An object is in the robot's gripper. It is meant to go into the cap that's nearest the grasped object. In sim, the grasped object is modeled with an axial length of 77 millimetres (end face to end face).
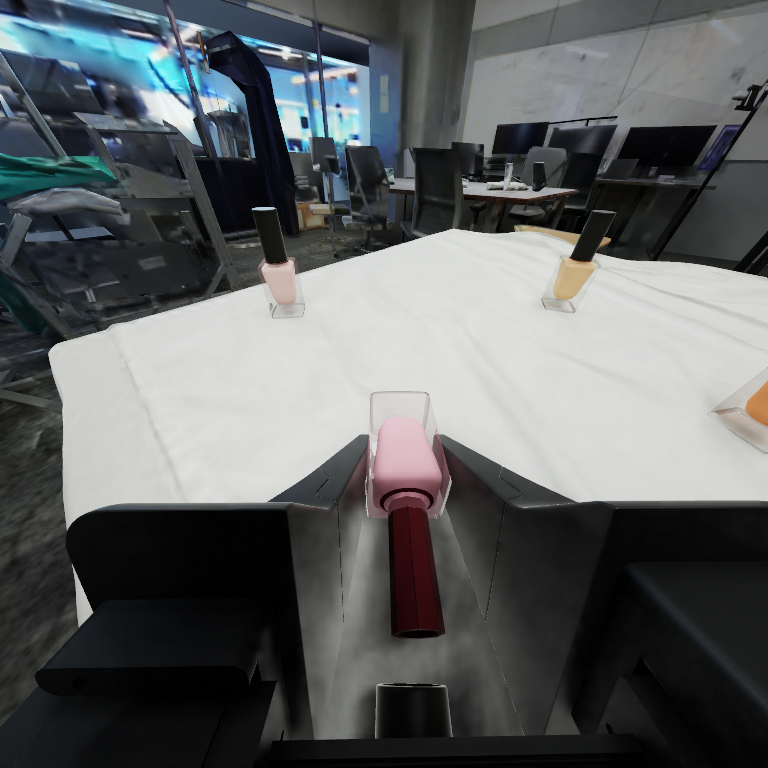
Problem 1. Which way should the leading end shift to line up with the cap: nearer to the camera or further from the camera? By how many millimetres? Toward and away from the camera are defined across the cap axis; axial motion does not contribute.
Unclear from this view: somewhere between 5.0 mm nearer and 14.0 mm further. I'd look again from closer, or from another side.
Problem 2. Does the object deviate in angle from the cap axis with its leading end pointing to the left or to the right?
right
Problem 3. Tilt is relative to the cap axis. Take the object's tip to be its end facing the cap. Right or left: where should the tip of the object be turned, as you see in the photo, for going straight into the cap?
left
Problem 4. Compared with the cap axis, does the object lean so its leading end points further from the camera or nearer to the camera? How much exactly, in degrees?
nearer, 4 deg
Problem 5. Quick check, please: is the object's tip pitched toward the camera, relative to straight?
Yes
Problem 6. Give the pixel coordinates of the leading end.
[418, 634]
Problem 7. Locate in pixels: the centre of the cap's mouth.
[411, 684]
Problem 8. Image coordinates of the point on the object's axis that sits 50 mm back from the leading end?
[402, 457]
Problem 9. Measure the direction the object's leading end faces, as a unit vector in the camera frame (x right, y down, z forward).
[0.02, 0.60, -0.80]
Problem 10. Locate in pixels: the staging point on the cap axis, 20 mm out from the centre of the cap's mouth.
[406, 581]
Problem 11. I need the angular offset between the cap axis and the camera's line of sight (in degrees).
88 deg
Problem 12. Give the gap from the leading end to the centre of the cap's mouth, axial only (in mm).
8.1 mm
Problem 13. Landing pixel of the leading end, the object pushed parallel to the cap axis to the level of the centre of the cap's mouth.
[421, 687]
